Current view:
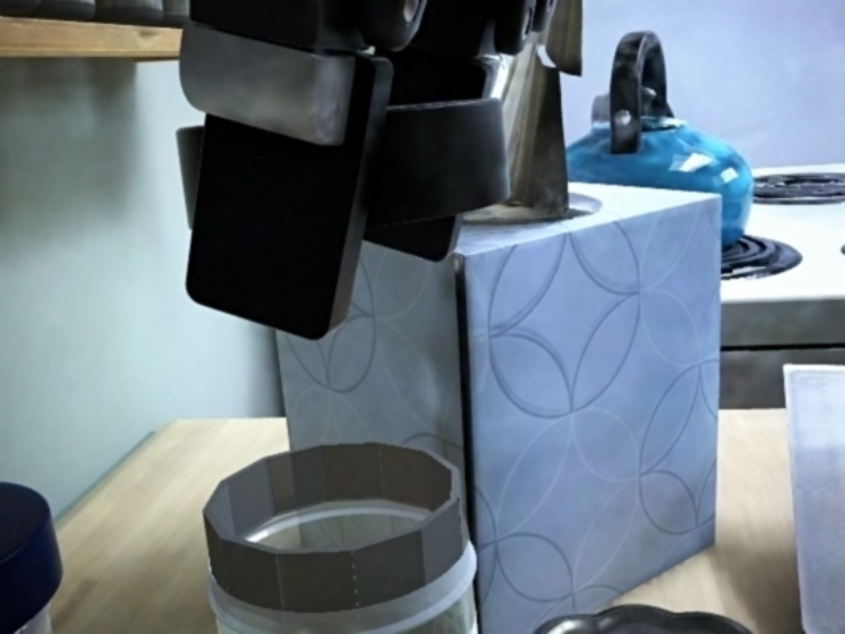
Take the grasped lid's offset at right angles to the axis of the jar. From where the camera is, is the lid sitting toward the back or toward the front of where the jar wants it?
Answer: front
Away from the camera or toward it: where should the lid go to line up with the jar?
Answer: Away from it
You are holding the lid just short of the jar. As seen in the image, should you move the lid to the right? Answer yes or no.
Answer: No
